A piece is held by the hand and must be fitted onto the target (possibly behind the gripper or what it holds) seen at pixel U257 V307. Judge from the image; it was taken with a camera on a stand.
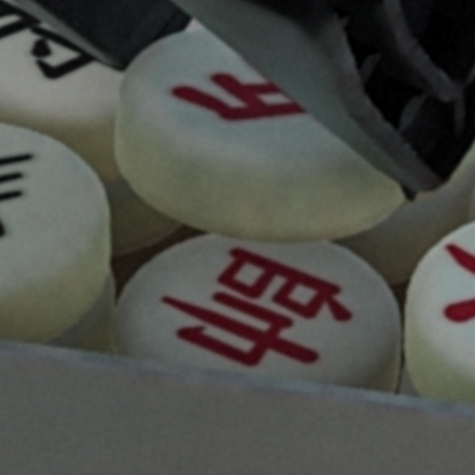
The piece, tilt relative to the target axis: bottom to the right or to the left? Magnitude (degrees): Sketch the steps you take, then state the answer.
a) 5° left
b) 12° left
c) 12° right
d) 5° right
Bottom at [262, 174]
10 mm back along its center line: [274, 77]
If it were straight, that would be at [264, 84]
The difference has a component of 10.3 px to the right
At about 11.5 px/mm, that's 10.3 / 11.5 = 0.9 mm
Its rear end leans asin(0.9 / 10) = 5° that way, so its bottom points to the left
=> a
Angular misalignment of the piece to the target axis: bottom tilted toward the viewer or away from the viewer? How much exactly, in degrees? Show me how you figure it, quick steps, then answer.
If it were straight, the piece would be seen about 53° from end-on
It's seen about 60° from end-on
Its rear end leans 60 - 53 = 7° away from the viewer, so its bottom points toward the viewer
=> 7° toward
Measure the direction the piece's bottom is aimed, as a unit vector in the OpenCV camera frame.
[-0.17, 0.85, 0.50]
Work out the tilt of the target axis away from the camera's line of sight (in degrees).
50
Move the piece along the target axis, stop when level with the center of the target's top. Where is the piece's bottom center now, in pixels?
[261, 308]
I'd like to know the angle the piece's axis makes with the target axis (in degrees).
9
